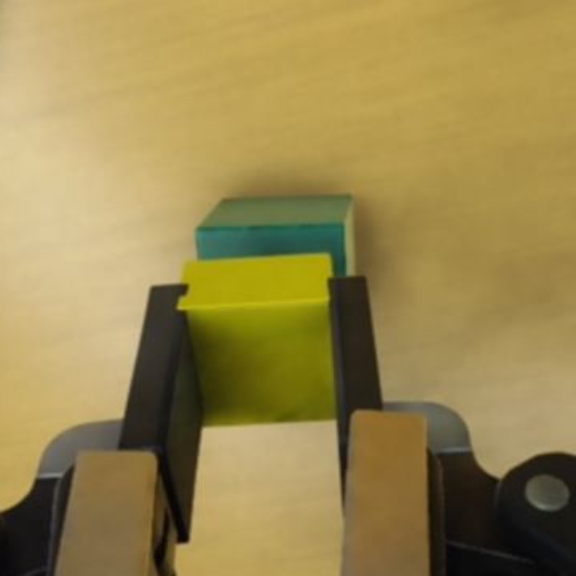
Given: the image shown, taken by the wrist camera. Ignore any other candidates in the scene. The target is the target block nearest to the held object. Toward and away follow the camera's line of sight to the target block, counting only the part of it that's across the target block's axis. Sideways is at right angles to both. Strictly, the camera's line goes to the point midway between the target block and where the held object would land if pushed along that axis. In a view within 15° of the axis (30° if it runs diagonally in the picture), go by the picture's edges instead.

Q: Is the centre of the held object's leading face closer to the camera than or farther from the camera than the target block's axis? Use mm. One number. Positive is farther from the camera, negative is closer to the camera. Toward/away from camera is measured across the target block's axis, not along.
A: -0.3
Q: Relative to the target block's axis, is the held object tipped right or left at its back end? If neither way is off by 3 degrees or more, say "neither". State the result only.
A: Right
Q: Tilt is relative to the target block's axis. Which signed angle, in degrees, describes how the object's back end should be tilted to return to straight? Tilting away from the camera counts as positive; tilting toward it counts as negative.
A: -11°
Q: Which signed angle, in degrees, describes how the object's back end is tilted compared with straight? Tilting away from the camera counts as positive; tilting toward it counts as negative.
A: +11°
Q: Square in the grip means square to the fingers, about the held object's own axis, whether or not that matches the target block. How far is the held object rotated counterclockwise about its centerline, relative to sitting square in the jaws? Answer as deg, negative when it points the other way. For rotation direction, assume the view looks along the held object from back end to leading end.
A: -1
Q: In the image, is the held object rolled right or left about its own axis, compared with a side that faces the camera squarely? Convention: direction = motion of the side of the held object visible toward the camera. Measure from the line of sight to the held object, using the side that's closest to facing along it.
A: Left
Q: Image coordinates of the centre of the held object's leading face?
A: (262, 317)
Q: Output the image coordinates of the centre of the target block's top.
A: (273, 294)
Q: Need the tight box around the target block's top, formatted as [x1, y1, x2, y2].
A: [192, 222, 350, 359]
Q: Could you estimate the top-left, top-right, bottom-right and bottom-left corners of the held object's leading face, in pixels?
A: (182, 260), (330, 251), (334, 368), (201, 376)
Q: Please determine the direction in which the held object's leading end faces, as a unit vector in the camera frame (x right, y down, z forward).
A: [-0.02, -0.61, 0.79]
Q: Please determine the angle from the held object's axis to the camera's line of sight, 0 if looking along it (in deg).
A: 35 degrees
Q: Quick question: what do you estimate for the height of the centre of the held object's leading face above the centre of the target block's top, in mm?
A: 14.2 mm
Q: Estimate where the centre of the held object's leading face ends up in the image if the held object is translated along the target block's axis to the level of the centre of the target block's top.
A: (273, 292)
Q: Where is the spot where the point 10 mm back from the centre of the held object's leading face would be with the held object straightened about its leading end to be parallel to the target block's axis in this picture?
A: (253, 336)
